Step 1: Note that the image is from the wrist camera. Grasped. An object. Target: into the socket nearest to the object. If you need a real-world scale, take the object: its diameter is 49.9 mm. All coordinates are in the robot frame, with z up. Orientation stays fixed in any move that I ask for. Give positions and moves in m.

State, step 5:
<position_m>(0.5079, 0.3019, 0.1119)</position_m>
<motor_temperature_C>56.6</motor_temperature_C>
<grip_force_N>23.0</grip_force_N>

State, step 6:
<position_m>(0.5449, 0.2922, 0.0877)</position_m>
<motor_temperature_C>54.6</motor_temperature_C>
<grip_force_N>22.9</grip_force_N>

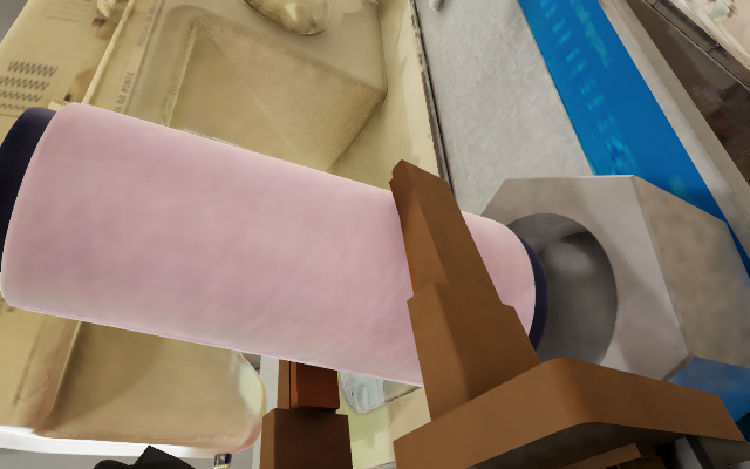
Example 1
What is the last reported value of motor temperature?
54.6 C
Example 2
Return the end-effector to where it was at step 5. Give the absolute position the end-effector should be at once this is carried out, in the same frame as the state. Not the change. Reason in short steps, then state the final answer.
Now at (0.5449, 0.2922, 0.0877)
Move by (-0.0370, 0.0097, 0.0242)
x: 0.5449 - 0.0370 = 0.5079
y: 0.2922 + 0.0097 = 0.3019
z: 0.0877 + 0.0242 = 0.1119
=> (0.5079, 0.3019, 0.1119)
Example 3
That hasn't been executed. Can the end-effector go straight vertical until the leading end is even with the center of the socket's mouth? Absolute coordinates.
(0.5449, 0.2922, 0.0869)
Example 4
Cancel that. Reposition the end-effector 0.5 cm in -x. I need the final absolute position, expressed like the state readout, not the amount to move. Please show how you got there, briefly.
Now at (0.5449, 0.2922, 0.0877)
Move by (-0.0050, 0.0000, 0.0000)
x: 0.5449 - 0.0050 = 0.5399
y: 0.2922 + 0.0000 = 0.2922
z: 0.0877 + 0.0000 = 0.0877
=> (0.5399, 0.2922, 0.0877)
